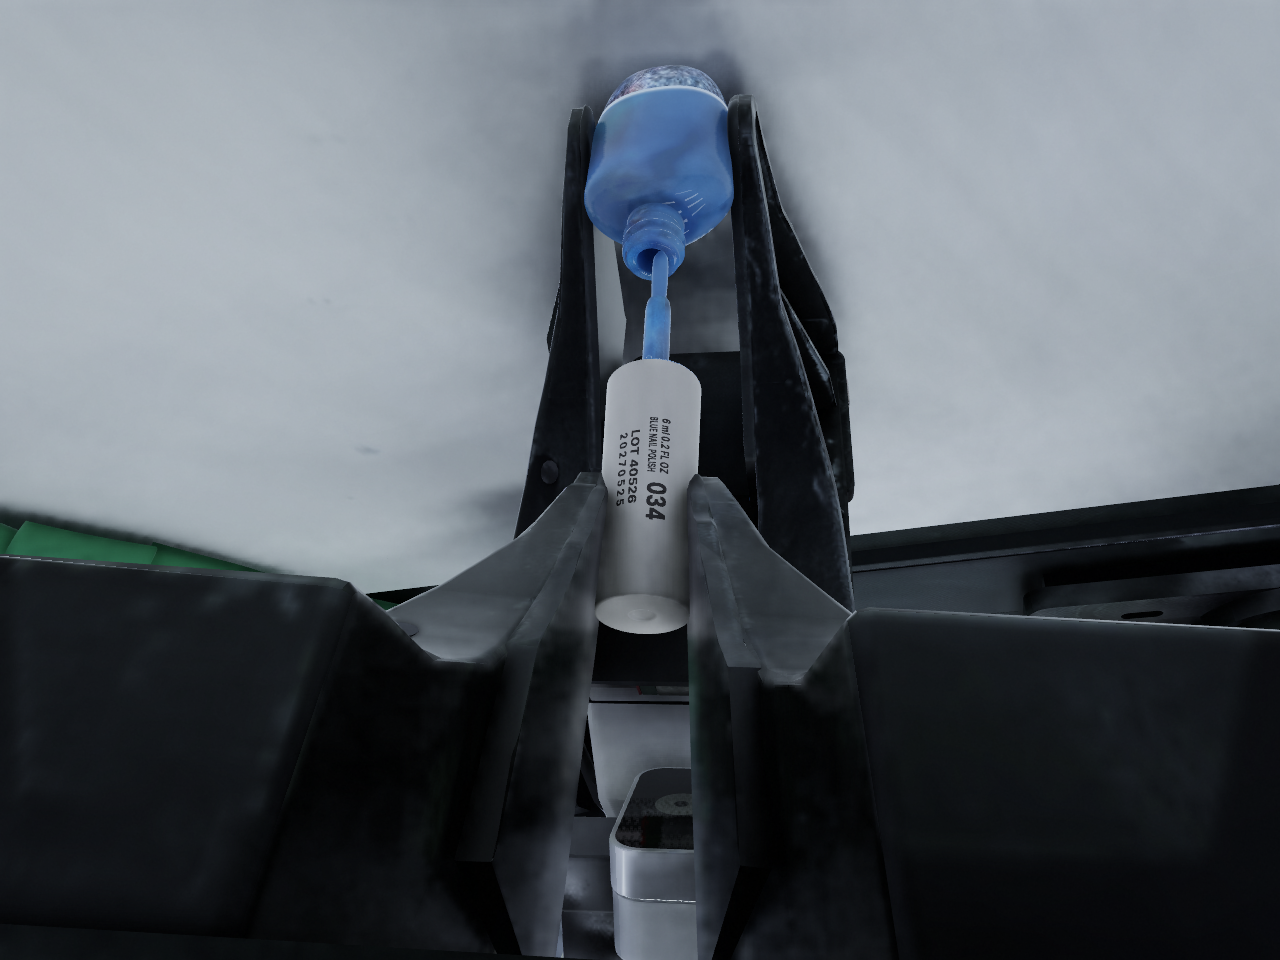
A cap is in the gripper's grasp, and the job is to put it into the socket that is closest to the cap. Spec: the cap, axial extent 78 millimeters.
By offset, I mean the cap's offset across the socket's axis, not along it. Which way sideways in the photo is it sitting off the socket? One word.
right
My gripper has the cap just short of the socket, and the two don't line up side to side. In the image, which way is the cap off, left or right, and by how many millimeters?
Right, 1.6 mm
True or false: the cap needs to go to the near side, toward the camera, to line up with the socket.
False
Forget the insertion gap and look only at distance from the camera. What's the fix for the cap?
Move it away from the camera.
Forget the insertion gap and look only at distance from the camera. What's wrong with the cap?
Too close to the camera.
